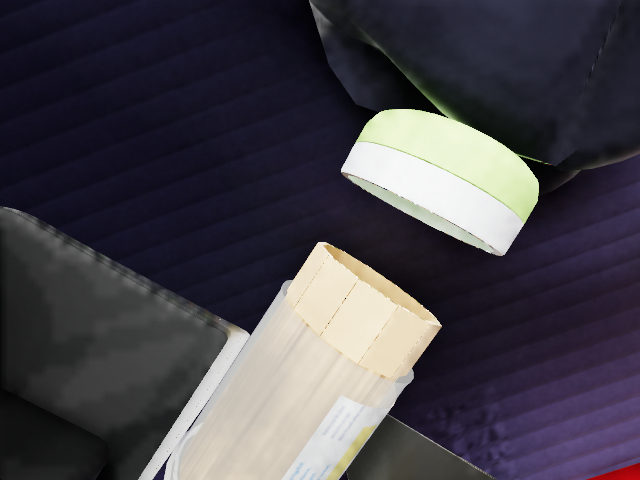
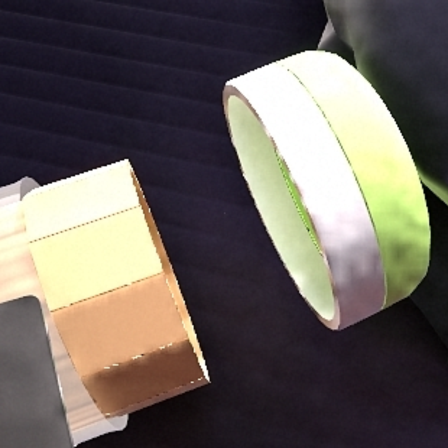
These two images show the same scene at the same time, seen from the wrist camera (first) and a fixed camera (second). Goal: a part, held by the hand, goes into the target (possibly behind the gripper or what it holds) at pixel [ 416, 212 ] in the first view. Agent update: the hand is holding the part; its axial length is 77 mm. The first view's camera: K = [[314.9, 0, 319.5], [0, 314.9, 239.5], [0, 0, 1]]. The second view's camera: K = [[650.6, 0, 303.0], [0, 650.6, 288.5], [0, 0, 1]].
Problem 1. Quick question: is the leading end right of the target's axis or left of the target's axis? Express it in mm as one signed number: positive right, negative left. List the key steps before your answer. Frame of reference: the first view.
Leading end at [377, 280], target at [416, 212]
Gap along the axis ≈ 20.9 mm
Pushed straight in, it lands at [416, 213]
Its miss has a component of 1.0 px right
Scale that way ≈ 3.88 px/mm
Offset = 1.0 / 3.88 = 0.3 mm
So: 0.3

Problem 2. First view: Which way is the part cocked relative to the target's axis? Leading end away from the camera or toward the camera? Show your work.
Leading end at [377, 280]
50 mm back along its center line: [282, 419]
If it were straight, that would be at [294, 422]
The difference has a component of 5.9 px toward the camera
At about 2.27 px/mm, that's 5.9 / 2.27 = 2.6 mm
Its tail end leans asin(2.6 / 50) = 3° that way, so its leading end points away from the camera
So: Away

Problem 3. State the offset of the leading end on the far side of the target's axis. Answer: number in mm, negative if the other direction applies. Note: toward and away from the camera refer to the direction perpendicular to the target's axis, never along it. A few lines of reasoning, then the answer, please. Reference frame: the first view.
The first view: leading end at [377, 280], target at [416, 212]
The second view: leading end at [169, 272], target at [278, 211]
Let g be the gap along the axis, d the offset away from the first view's camera, and s the offset to the right in the first view
s ≈ 0.2 mm
In the first view it looks 21.0 mm out along the axis: 1.0 g + 0.07 d = 21.0
In the second view it looks 1.8 mm across the axis (down is positive): 0.78 d + 0.63 s = 1.8
Solving: g = 20.8 mm, d = 2.1 mm
So: 2.1

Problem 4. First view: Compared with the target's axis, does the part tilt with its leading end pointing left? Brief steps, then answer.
Leading end at [377, 280]
50 mm back along its center line: [282, 419]
If it were straight, that would be at [294, 422]
The difference has a component of 12.4 px left
At about 3.46 px/mm, that's 12.4 / 3.46 = 3.6 mm
Its tail end leans asin(3.6 / 50) = 4° that way, so its leading end points right
So: No
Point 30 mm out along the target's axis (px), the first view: [360, 309]
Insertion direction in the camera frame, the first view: [0.47, -0.87, -0.14]
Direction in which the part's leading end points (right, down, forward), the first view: [0.54, -0.83, -0.11]
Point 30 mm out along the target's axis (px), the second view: [112, 286]
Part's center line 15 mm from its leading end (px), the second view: [81, 303]
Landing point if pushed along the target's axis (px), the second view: [282, 221]
